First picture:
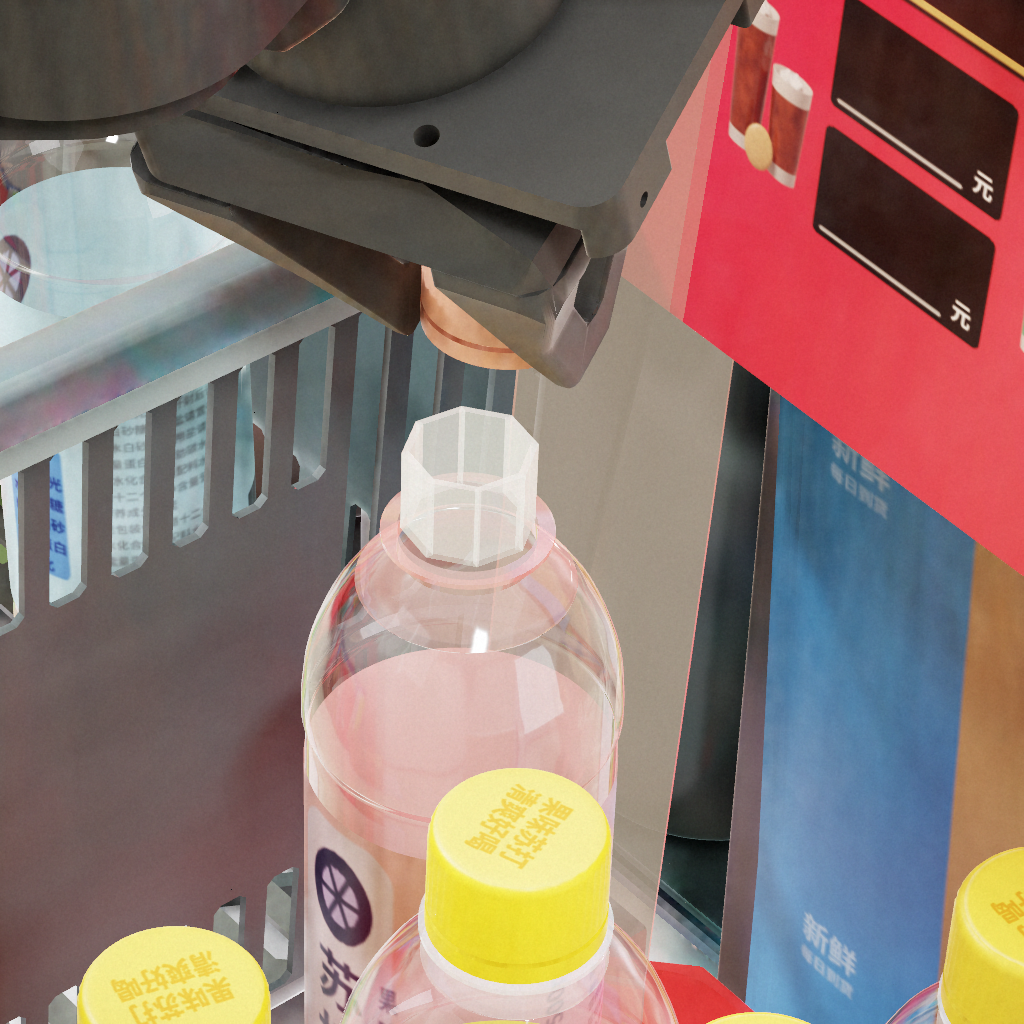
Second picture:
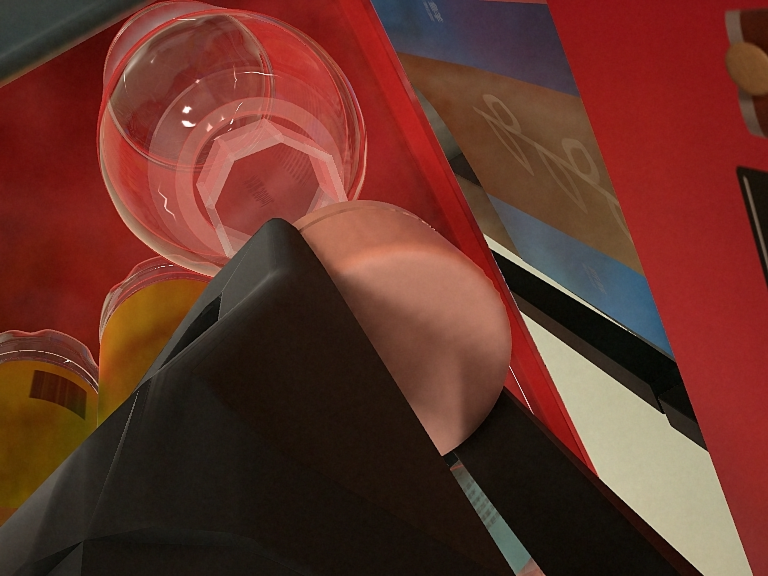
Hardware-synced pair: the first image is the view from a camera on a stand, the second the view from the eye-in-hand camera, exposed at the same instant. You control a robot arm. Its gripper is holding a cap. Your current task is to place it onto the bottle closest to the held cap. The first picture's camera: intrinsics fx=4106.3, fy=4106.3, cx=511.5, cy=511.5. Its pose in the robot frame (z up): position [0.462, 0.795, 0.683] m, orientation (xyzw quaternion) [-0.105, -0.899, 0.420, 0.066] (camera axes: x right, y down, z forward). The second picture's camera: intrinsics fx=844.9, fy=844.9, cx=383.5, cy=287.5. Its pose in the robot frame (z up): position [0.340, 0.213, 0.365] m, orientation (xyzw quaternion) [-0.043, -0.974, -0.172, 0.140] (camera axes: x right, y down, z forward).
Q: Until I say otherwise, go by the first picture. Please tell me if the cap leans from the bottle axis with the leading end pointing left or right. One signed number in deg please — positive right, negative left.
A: 1

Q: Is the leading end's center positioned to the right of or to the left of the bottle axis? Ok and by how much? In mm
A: right, 6 mm

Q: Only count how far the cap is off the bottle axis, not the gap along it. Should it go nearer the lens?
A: No

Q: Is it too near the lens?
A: Yes
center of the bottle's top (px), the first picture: [470, 448]
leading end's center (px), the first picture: [507, 316]
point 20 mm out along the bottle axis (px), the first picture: [473, 358]
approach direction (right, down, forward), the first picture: [-0.03, 0.77, 0.64]
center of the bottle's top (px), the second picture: [279, 206]
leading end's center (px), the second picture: [356, 306]
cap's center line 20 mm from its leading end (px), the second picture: [399, 366]
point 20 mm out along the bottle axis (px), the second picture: [303, 238]
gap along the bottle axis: 33 mm
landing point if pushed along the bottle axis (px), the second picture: [305, 240]
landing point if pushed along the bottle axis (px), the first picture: [501, 468]
